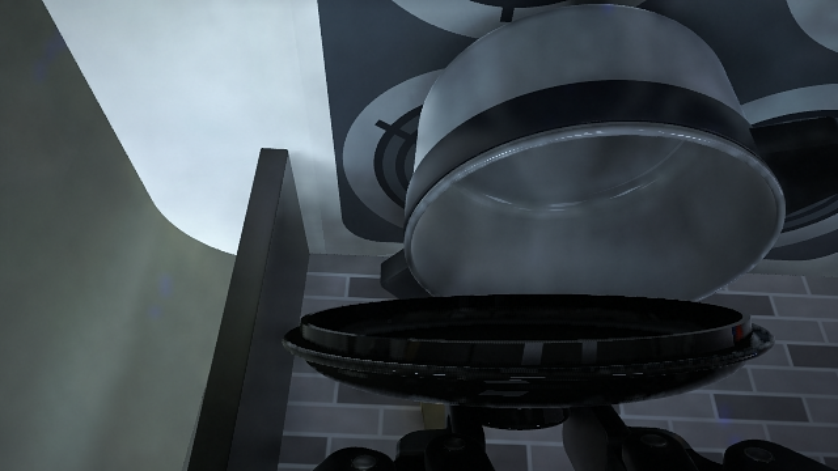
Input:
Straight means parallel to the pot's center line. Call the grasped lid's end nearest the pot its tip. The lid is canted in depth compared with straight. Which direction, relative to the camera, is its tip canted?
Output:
Toward the camera
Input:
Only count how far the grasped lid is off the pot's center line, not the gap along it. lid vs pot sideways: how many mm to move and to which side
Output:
22.5 mm, right
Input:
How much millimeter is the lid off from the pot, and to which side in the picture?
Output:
22.5 mm to the left
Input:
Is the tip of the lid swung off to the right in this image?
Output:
Yes.
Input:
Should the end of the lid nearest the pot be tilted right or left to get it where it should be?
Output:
left
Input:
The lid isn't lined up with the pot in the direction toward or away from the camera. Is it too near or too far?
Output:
Too near
